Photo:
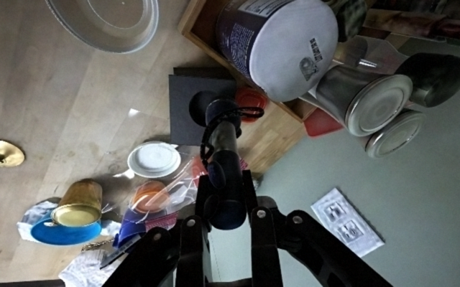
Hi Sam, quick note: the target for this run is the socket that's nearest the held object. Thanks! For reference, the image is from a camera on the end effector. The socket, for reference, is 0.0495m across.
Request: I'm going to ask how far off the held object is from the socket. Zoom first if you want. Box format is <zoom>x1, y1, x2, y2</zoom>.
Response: <zoom>90, 0, 300, 210</zoom>
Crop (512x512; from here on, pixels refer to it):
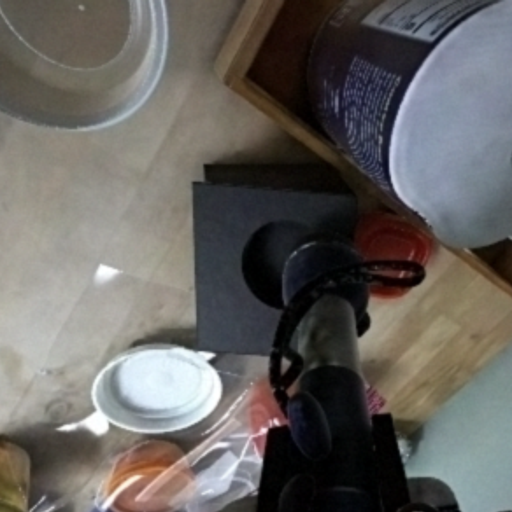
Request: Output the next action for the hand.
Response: Swing the held object's tail end 2 degrees left and 19 degrees up in the image, pivoting on its leading end. Shift the held object 21.2 mm left. Then push it straight in.
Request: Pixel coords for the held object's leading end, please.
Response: (325, 267)
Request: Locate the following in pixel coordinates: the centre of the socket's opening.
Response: (286, 266)
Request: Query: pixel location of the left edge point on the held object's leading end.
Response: (284, 268)
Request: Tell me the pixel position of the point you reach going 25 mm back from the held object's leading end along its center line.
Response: (326, 292)
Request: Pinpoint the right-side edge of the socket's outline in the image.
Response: (332, 266)
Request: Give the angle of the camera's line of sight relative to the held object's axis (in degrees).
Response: 29
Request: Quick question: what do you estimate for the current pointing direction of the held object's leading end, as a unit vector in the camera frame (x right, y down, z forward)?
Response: [-0.05, -0.63, 0.78]
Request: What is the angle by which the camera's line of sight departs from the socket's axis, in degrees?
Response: 11
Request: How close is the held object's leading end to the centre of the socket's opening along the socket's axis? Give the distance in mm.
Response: Can't tell exactly when looking along the axis: about 2 to 28 mm. A look from the side would settle it.
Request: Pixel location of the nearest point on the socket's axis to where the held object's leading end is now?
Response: (285, 269)
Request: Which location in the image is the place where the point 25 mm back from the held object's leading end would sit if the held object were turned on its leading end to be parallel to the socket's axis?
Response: (323, 276)
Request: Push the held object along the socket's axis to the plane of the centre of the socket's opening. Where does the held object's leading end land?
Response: (325, 265)
